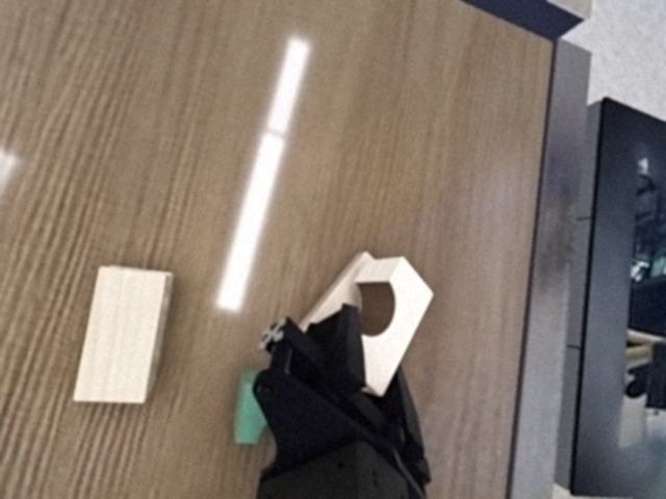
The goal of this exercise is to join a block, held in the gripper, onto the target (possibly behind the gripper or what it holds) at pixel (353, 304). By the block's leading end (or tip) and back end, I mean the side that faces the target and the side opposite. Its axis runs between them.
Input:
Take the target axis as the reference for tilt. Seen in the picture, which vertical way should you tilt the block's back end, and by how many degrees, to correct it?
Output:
Down, 6°

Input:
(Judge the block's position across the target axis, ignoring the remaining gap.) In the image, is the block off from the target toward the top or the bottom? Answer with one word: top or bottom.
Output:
bottom

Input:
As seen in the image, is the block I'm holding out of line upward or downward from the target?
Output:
downward

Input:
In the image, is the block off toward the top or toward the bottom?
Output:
Bottom

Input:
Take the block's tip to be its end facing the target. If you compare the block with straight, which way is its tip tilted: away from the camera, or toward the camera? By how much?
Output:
Toward the camera, 18 degrees

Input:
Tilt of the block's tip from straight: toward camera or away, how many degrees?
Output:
Toward, 18°

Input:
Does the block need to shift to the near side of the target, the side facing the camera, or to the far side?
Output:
far

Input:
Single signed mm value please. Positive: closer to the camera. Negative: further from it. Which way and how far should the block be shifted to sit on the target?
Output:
-1.7

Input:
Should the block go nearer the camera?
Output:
No
